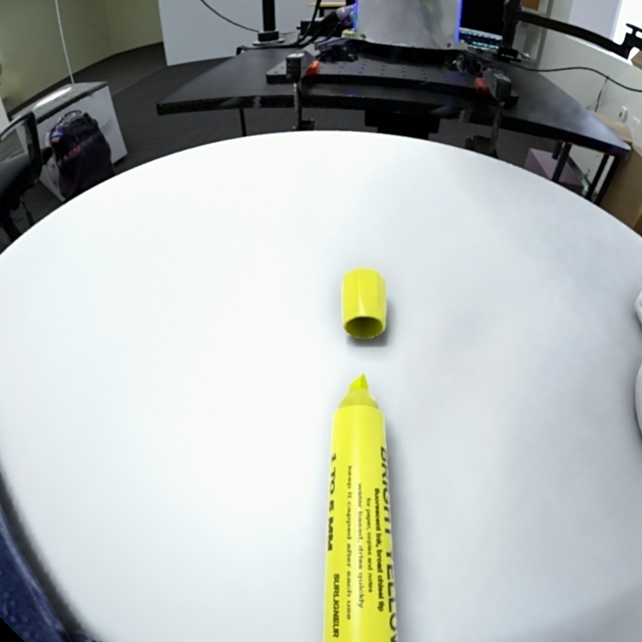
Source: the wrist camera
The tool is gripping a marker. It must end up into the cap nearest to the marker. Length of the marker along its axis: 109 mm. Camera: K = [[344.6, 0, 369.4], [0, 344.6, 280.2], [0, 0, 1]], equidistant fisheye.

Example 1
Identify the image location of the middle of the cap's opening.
(364, 327)

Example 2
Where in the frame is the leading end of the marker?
(359, 375)

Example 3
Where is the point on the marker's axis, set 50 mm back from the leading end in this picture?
(360, 524)

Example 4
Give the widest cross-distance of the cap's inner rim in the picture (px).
38 px

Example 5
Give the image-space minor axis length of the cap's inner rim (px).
21 px

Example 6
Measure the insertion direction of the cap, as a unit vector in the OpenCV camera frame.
[-0.03, -0.74, 0.67]

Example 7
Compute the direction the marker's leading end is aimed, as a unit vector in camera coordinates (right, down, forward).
[-0.02, -0.63, 0.78]

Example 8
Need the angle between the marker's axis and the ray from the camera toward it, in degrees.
55°

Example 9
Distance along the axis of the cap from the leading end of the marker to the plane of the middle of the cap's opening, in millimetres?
23 mm

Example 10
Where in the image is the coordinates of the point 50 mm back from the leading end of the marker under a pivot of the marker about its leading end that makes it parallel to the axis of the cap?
(362, 527)

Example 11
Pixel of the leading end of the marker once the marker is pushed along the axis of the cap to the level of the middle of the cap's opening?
(359, 320)

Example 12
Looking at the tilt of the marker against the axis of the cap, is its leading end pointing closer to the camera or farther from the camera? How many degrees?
farther, 9°

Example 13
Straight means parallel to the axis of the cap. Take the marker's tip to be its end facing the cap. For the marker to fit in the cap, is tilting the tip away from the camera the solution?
No

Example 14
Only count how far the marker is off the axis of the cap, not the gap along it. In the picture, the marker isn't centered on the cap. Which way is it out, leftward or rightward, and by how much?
Leftward, 2 mm

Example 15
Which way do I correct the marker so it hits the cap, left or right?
right

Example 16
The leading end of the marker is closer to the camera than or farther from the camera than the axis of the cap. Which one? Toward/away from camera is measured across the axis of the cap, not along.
closer
